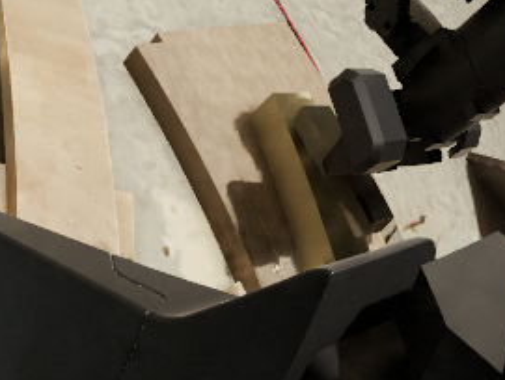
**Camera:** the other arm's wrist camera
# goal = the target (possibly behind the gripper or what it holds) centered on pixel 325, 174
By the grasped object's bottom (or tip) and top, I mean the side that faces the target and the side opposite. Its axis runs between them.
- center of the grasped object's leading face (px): x=337, y=175
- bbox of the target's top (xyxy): [271, 91, 373, 271]
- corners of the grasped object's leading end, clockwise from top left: x=290, y=121, x=317, y=120, x=381, y=232, x=355, y=238
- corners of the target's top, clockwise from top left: x=271, y=92, x=309, y=91, x=373, y=259, x=337, y=271
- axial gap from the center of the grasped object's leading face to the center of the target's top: 13.6 mm
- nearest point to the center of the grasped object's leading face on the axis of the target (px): x=336, y=166
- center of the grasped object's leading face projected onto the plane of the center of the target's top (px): x=325, y=184
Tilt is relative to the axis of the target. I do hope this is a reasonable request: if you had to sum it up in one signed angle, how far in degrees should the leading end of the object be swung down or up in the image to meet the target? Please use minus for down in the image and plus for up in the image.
+11°
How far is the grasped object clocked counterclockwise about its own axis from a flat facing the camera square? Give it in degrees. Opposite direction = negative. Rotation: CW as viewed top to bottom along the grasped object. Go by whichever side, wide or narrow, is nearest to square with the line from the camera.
-21
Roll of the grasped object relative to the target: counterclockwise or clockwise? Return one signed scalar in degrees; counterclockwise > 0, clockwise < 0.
-1
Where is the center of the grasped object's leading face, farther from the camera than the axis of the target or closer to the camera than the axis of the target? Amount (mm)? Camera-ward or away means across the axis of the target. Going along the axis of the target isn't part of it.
Unclear from this view: somewhere between 17.0 mm closer and 4.0 mm closer. A closer look or another angle would help.
